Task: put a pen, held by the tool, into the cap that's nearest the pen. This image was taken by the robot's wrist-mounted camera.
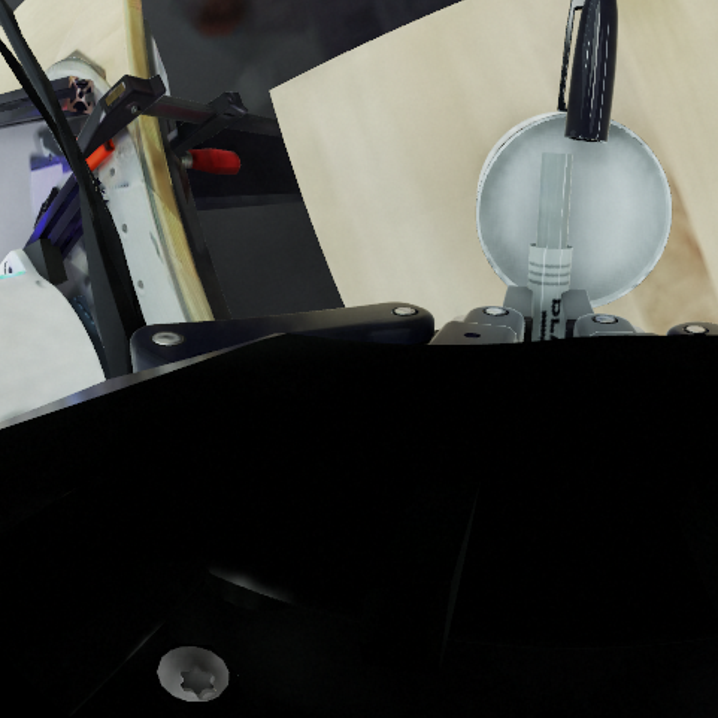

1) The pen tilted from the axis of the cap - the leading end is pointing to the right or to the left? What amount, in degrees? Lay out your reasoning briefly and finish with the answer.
Leading end at (557, 153)
50 mm back along its center line: (545, 324)
If it were straight, that would be at (534, 321)
The difference has a component of 12.0 px to the right
At about 3.4 px/mm, that's 12.0 / 3.4 = 3.5 mm
Its back end leans asin(3.5 / 50) = 4° that way, so its leading end points to the left
Answer: 4° left
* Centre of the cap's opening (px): (585, 140)
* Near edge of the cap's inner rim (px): (586, 138)
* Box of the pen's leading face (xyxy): [541, 152, 572, 155]
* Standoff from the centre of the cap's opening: 5.1 mm
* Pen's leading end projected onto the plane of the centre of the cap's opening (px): (559, 136)
